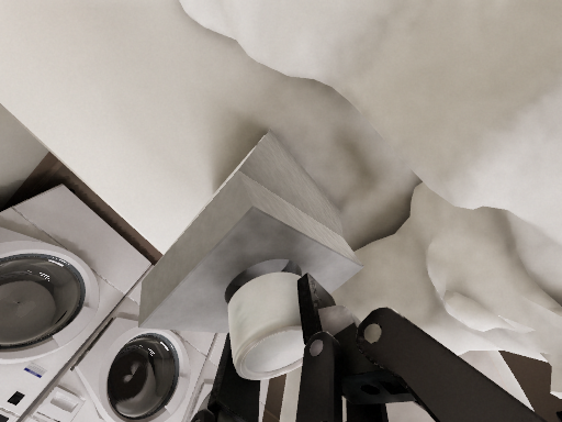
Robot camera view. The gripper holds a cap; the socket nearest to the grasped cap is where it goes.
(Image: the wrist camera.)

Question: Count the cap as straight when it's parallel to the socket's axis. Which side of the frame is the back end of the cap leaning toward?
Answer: Left
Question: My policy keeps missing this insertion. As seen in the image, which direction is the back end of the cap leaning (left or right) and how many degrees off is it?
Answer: Left, 4.3 degrees
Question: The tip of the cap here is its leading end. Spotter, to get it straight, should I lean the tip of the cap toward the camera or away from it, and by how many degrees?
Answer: Toward the camera, 6.6°
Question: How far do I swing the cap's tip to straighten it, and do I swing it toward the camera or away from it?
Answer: 6.6°, toward the camera
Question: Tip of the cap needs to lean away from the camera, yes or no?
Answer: No
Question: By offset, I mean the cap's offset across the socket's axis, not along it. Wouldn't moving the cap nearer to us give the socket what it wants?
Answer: No
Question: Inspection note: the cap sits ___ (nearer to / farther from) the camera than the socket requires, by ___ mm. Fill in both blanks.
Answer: Nearer to, 2.0 mm
